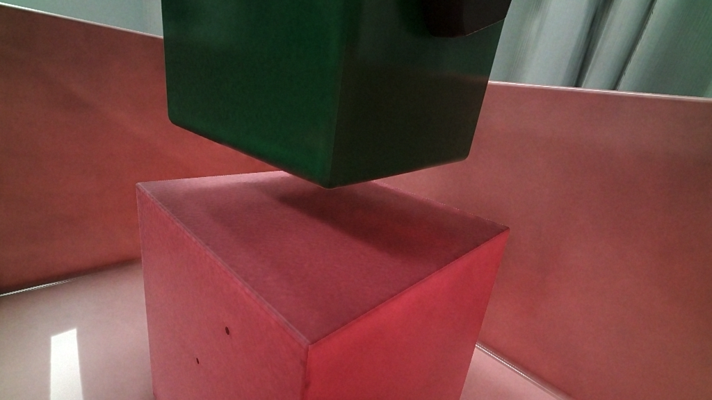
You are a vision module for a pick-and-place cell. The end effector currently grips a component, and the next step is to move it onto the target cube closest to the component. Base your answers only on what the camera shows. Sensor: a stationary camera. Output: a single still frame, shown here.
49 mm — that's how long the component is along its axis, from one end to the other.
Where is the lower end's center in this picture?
(326, 144)
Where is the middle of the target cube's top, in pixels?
(329, 204)
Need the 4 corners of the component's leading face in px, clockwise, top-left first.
(165, 124), (326, 125), (469, 162), (327, 195)
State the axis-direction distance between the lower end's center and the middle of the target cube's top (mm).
12 mm
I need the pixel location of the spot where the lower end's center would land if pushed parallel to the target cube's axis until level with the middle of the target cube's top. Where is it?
(320, 195)
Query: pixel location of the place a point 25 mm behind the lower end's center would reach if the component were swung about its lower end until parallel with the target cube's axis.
(340, 22)
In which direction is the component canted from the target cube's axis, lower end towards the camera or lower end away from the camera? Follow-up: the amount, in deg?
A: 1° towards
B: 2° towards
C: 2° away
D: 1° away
C
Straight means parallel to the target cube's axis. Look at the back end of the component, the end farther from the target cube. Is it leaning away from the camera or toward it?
Toward it
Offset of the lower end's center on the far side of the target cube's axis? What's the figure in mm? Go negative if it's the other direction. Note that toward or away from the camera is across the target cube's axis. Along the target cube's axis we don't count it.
6
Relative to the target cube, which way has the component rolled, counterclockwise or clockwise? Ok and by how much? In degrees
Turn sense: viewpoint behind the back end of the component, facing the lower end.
Counterclockwise, 4°
